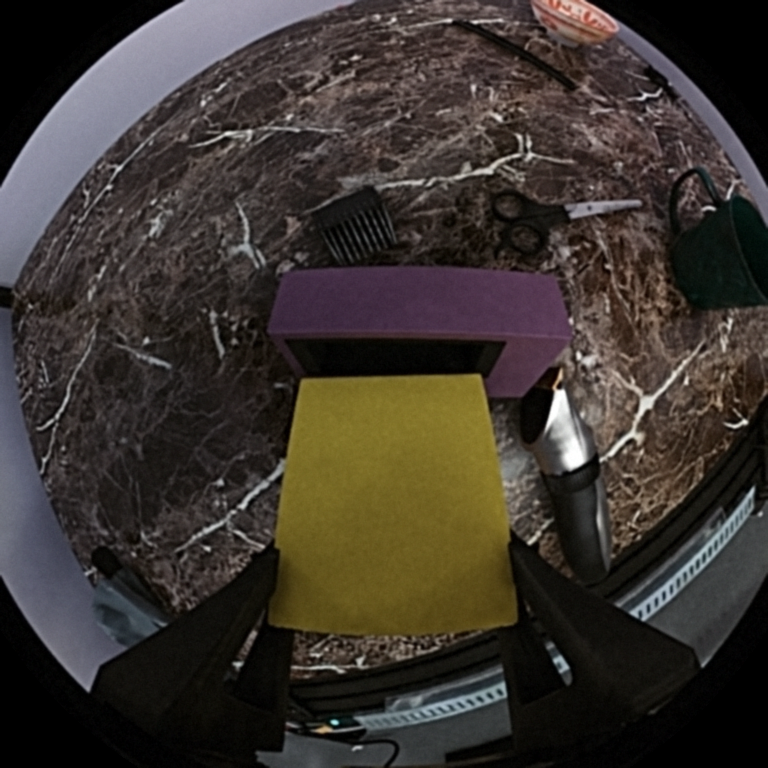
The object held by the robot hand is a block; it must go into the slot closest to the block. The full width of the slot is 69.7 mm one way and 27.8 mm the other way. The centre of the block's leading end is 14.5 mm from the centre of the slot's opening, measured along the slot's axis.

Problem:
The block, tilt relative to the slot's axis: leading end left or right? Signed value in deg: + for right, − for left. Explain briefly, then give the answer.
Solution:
Leading end at (391, 395)
50 mm back along its center line: (392, 519)
If it were straight, that would be at (385, 523)
The difference has a component of 6.9 px right
At about 2.9 px/mm, that's 6.9 / 2.9 = 2.4 mm
Its rear end leans asin(2.4 / 50) = 3° that way, so its leading end points left
So: -3

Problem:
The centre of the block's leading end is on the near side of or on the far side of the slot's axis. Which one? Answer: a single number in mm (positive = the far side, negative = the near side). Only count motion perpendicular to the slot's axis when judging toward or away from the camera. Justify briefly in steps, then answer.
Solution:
Leading end at (391, 395), slot at (394, 359)
Gap along the axis ≈ 14.5 mm
Pushed straight in, it lands at (392, 363)
Its miss has a component of 3.8 px to the far side
Scale that way ≈ 1.09 px/mm
Offset = 3.8 / 1.09 = 3.5 mm
So: 3.5

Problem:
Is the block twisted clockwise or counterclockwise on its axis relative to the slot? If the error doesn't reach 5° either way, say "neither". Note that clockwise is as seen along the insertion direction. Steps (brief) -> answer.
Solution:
Across its leading end, its midline runs from (308, 397) to (475, 393)
Matched to the slot, that would run from (308, 398) to (475, 392)
So it's rolled about 1° clockwise
So: neither

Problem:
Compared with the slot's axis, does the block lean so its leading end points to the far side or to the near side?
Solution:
far side
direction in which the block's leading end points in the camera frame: [0.00, -0.79, 0.61]
